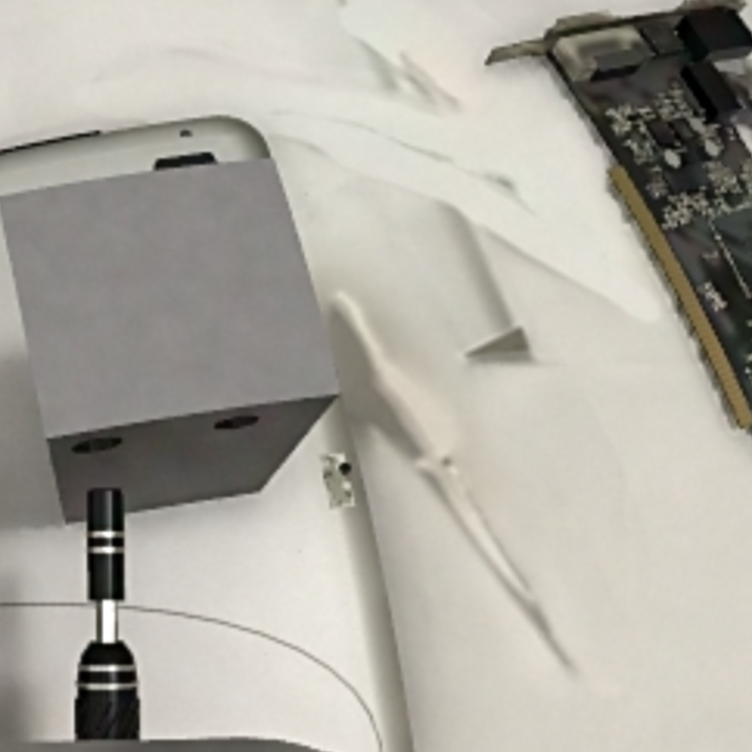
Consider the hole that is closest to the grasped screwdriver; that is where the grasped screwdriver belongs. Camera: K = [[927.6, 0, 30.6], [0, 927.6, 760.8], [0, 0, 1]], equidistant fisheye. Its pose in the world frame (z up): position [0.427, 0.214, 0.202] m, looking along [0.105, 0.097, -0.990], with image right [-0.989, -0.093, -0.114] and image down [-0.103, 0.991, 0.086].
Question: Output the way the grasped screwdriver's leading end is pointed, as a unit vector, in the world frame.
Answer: [0.10, -0.99, 0.10]
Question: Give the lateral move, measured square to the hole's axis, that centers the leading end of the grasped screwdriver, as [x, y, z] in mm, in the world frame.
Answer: [-0.2, -0.1, 2.0]
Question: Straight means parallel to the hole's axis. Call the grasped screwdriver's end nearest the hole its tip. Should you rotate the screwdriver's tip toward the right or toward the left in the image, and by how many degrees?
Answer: Toward the left, 10°
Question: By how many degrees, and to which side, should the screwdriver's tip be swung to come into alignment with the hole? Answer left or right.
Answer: 10 degrees, left
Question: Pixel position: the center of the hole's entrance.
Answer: [97, 445]
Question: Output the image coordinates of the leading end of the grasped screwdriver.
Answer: [105, 490]
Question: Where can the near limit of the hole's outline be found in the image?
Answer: [95, 439]
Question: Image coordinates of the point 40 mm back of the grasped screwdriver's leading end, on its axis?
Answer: [107, 717]
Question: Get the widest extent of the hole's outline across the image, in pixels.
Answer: 48 px
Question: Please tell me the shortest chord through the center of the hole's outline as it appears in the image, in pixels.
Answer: 12 px
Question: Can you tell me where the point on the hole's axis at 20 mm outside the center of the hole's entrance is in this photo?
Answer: [119, 556]
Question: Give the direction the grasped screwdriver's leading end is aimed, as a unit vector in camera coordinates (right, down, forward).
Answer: [-0.02, -0.98, -0.19]
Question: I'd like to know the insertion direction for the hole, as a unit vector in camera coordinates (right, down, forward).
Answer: [-0.18, -0.98, -0.06]
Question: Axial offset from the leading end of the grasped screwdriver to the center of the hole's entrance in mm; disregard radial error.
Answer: 7.7 mm
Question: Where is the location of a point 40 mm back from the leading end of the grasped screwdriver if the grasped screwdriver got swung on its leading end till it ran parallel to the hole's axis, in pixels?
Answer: [147, 716]
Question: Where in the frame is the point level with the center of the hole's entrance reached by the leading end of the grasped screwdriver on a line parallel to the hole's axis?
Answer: [96, 448]
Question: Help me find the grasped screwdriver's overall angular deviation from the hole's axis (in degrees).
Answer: 12°
